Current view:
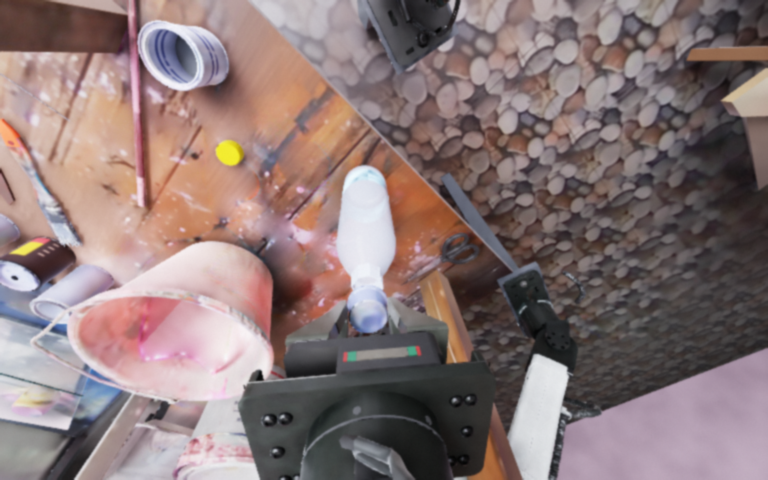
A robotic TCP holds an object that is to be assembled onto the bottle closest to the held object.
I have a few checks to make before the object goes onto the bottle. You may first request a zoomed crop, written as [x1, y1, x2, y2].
[310, 230, 410, 330]
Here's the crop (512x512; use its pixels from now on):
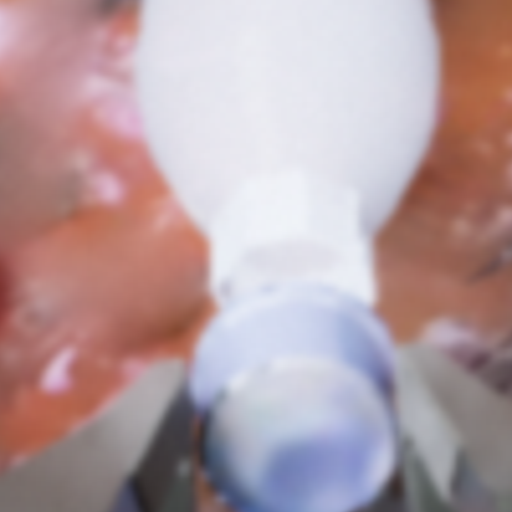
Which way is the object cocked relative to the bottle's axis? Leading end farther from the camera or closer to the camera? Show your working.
Leading end at [295, 372]
20 mm back along its center line: [299, 448]
If it were straight, that would be at [297, 473]
The difference has a component of 21.9 px closer to the camera
At about 4.49 px/mm, that's 21.9 / 4.49 = 4.9 mm
Its tail end leans asin(4.9 / 20) = 14° that way, so its leading end points farther from the camera
Answer: farther
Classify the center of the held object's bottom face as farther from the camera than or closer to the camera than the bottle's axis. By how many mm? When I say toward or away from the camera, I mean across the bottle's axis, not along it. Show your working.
Leading end at [295, 372], bottle at [293, 292]
Gap along the axis ≈ 12.4 mm
Pushed straight on, it lands at [294, 316]
Its miss has a component of 24.9 px farther from the camera
Scale that way ≈ 4.36 px/mm
Offset = 24.9 / 4.36 = 5.7 mm
Answer: 5.7 mm farther
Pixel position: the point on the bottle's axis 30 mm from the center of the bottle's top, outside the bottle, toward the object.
[296, 434]
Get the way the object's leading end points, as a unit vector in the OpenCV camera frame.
[-0.08, -0.34, 0.94]
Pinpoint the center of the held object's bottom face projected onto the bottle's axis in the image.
[294, 347]
